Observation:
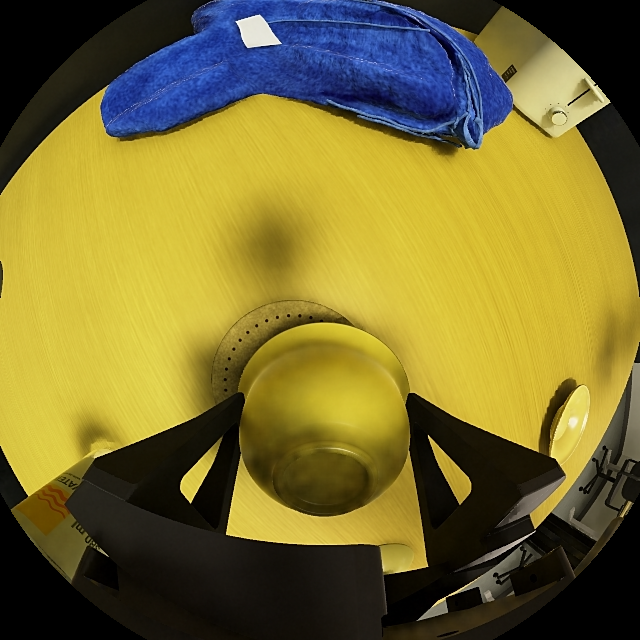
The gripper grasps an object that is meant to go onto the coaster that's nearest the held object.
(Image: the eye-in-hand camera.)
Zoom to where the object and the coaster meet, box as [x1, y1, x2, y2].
[130, 180, 520, 570]
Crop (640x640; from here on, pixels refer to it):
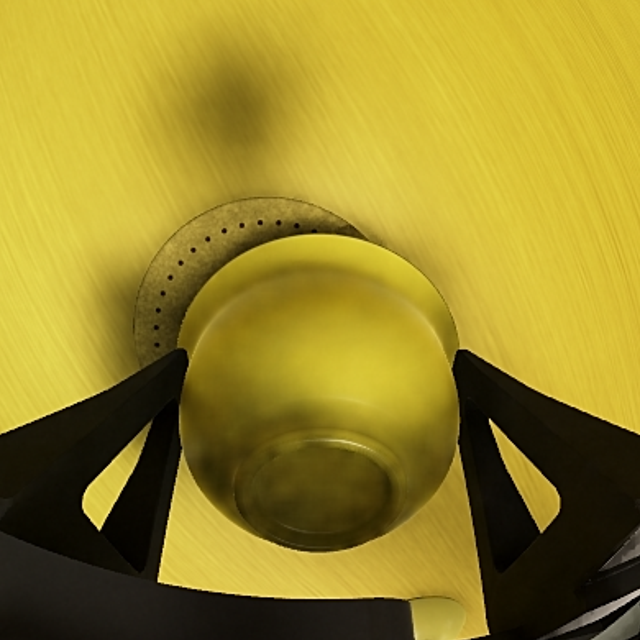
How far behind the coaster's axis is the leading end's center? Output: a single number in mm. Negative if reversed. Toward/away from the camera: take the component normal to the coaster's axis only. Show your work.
Leading end at (318, 376), coaster at (269, 337)
Gap along the axis ≈ 13.8 mm
Pushed straight on, it lands at (313, 363)
Its miss has a component of 35.6 px away from the viewer
Scale that way ≈ 2.78 px/mm
Offset = 35.6 / 2.78 = 12.8 mm
Answer: 12.8
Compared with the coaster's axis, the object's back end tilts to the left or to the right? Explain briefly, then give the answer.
Leading end at (318, 376)
50 mm back along its center line: (318, 480)
If it were straight, that would be at (352, 457)
The difference has a component of 39.0 px to the left
At about 4.96 px/mm, that's 39.0 / 4.96 = 7.9 mm
Its back end leans asin(7.9 / 50) = 9° that way, so its leading end points to the right
Answer: Left
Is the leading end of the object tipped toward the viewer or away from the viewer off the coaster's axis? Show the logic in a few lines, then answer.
Leading end at (318, 376)
50 mm back along its center line: (318, 480)
If it were straight, that would be at (352, 457)
The difference has a component of 15.1 px away from the viewer
At about 3.89 px/mm, that's 15.1 / 3.89 = 3.9 mm
Its back end leans asin(3.9 / 50) = 4° that way, so its leading end points toward the viewer
Answer: Toward
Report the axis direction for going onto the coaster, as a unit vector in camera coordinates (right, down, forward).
[-0.12, 0.01, 0.99]
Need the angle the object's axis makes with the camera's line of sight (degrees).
26°
